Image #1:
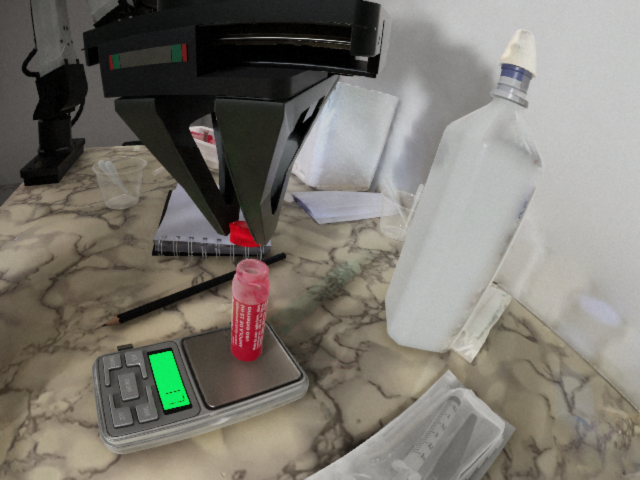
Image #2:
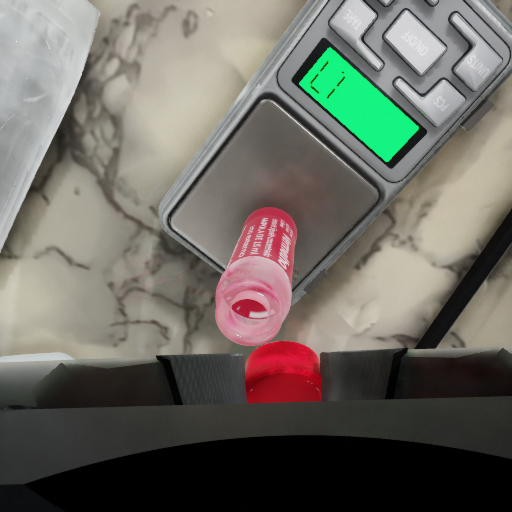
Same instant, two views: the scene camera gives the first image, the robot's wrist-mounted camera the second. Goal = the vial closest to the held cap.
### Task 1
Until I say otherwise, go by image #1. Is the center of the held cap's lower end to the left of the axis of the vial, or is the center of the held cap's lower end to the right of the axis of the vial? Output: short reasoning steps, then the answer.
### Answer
Leading end at [245, 242], vial at [252, 267]
Gap along the axis ≈ 7.2 mm
Pushed straight on, it lands at [244, 254]
Its miss has a component of 9.4 px to the left
Scale that way ≈ 2.04 px/mm
Offset = 9.4 / 2.04 = 4.6 mm
Answer: left
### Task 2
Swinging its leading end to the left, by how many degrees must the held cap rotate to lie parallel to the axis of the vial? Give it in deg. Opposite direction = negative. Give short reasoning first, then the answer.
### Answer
Leading end at [245, 242]
10 mm back along its center line: [248, 222]
If it were straight, that would be at [247, 224]
The difference has a component of 0.5 px to the right
At about 2.08 px/mm, that's 0.5 / 2.08 = 0.2 mm
Its tail end leans asin(0.2 / 10) = 1° that way, so its leading end points to the left
Answer: -1
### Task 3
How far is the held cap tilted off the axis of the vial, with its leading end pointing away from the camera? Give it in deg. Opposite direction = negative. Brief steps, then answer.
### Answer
Leading end at [245, 242]
10 mm back along its center line: [248, 222]
If it were straight, that would be at [247, 224]
The difference has a component of 2.7 px further from the camera
At about 0.96 px/mm, that's 2.7 / 0.96 = 2.8 mm
Its tail end leans asin(2.8 / 10) = 16° that way, so its leading end points nearer to the camera
Answer: -16
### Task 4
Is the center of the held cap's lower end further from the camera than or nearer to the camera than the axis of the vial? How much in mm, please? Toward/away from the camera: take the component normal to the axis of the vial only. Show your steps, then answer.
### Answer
Image #1: leading end at [245, 242], vial at [252, 267]
Image #2: leading end at [282, 364], vial at [248, 318]
Let g be the gap along the axis, d the offset away from image #1's camera, and s the offset to the right in image #1
s ≈ -4.6 mm
In image #1 it looks 11.6 mm out along the axis: 0.82 g + 0.58 d + 0.01 s = 11.6
In image #2 it looks 9.9 mm across the axis (right is positive): 0.63 d - 0.78 s = 9.9
Solving: g = 7.1 mm, d = 10.0 mm
Answer: 10.0 mm further
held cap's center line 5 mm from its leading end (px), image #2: [283, 383]
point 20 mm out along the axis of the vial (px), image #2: [234, 370]
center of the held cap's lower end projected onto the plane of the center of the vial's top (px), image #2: [284, 346]
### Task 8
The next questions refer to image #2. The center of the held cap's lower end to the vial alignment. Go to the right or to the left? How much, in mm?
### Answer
9.4 mm left
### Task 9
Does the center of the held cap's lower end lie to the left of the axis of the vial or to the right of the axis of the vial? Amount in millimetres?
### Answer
9.4 mm right
